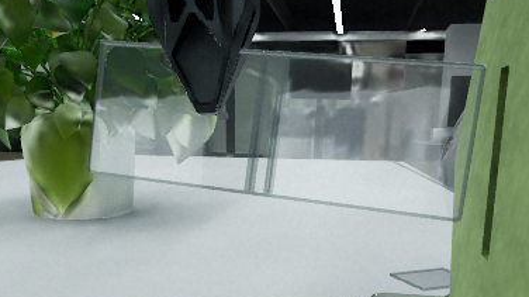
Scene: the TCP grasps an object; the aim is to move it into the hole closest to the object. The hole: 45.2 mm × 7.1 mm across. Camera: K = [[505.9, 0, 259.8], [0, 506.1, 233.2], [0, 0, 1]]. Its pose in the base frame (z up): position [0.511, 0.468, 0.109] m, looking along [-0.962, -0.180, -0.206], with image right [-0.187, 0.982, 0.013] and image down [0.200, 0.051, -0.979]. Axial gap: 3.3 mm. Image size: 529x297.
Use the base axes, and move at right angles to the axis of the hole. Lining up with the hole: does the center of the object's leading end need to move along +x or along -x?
+x
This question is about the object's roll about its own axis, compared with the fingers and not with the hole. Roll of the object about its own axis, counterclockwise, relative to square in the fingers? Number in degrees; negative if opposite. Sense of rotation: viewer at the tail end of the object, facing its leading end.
8
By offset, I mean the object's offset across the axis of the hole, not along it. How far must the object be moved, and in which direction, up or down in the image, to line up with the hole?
5 mm down
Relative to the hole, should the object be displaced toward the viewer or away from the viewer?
Toward the viewer
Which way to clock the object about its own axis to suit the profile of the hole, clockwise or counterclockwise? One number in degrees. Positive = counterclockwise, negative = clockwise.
-8
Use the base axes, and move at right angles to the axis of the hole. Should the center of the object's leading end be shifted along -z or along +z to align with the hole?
-z
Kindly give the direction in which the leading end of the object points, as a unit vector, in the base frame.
[0.07, 0.99, -0.08]
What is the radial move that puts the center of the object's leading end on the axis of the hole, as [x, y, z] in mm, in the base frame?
[9.3, 0.0, -4.6]
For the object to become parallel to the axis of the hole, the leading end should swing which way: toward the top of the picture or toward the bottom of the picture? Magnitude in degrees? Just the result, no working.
5° up
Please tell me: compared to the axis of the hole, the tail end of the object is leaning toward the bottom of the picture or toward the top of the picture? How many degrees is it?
5° up
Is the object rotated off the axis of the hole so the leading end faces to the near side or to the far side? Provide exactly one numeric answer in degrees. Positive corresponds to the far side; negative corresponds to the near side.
-4
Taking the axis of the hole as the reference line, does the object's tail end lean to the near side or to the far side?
far side
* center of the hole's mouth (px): (494, 165)
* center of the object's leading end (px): (473, 145)
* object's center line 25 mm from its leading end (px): (373, 135)
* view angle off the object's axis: 82°
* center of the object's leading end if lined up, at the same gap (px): (479, 165)
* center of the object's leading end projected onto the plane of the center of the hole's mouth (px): (487, 145)
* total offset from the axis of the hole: 10 mm
